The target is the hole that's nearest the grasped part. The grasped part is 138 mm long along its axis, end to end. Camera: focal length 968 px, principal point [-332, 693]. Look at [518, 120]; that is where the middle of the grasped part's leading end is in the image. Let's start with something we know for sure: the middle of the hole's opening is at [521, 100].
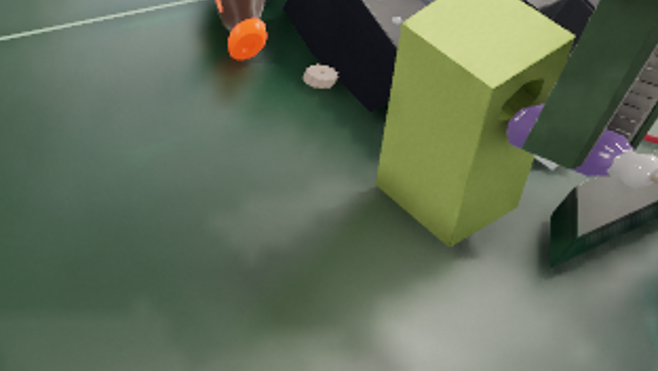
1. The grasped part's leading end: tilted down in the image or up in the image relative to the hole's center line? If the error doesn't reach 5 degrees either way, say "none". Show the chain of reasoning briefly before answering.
Leading end at [518, 120]
50 mm back along its center line: [625, 164]
If it were straight, that would be at [609, 187]
The difference has a component of 28.2 px up in the image
At about 3.66 px/mm, that's 28.2 / 3.66 = 7.7 mm
Its tail end leans asin(7.7 / 50) = 9° that way, so its leading end points down in the image
Final answer: Down

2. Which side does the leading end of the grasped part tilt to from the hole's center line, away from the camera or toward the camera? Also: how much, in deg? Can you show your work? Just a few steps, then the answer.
If it were straight, the grasped part would be seen about 62° from end-on
It's seen about 57° from end-on
Its tail end leans 62 - 57 = 5° toward the camera, so its leading end points away from the camera
Final answer: Away, 5 degrees

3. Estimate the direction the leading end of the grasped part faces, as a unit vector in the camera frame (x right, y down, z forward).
[-0.30, -0.72, 0.63]

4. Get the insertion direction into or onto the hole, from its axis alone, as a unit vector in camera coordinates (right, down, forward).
[-0.31, -0.82, 0.48]

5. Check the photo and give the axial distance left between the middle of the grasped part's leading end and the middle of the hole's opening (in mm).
2.9 mm

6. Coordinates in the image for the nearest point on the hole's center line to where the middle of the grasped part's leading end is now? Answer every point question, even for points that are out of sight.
[526, 103]

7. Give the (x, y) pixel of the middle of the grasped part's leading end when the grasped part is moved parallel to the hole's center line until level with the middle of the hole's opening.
[513, 117]
